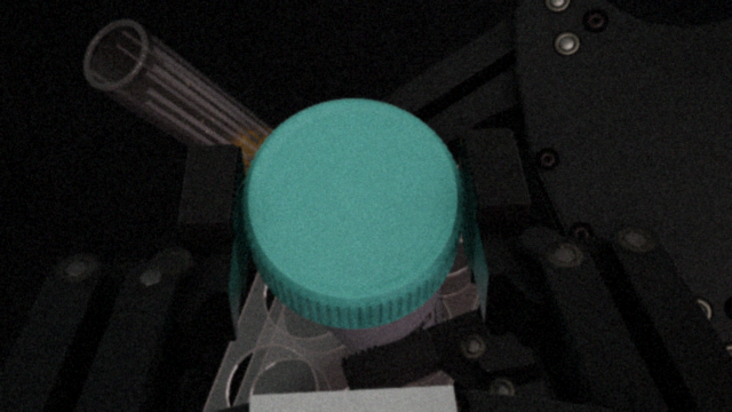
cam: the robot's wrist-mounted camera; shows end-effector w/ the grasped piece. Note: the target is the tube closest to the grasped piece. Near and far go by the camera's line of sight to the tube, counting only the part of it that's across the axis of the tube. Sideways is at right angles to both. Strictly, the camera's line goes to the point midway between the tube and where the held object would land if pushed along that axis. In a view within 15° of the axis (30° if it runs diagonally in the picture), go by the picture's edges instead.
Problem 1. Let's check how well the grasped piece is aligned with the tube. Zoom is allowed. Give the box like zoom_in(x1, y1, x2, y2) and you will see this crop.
zoom_in(190, 30, 560, 400)
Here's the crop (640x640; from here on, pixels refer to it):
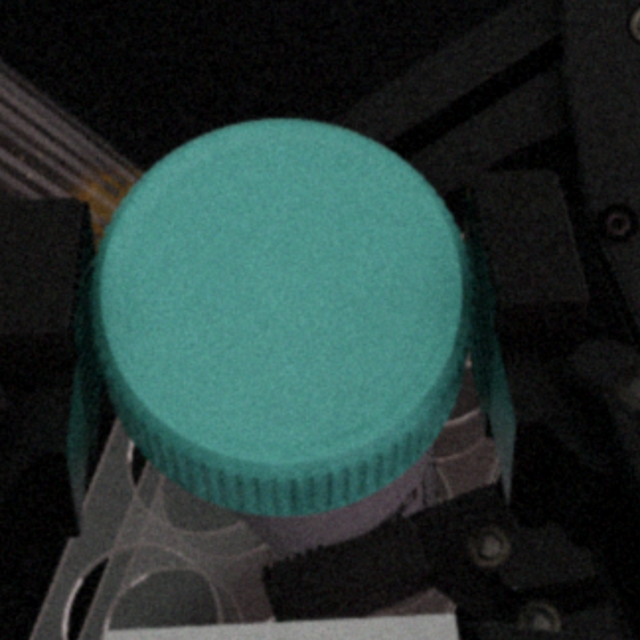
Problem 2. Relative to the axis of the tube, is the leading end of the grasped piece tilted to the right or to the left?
Left
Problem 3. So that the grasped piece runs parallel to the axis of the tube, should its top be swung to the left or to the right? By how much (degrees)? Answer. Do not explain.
5.4° left
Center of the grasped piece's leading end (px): x=283, y=335
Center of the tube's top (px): x=299, y=385
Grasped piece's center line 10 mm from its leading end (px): x=282, y=301
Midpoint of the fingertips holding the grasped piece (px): x=279, y=221
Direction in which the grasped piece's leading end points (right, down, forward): [0.00, 0.32, 0.95]
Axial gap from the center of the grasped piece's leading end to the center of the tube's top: 19 mm
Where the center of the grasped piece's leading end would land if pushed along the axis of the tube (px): x=302, y=384
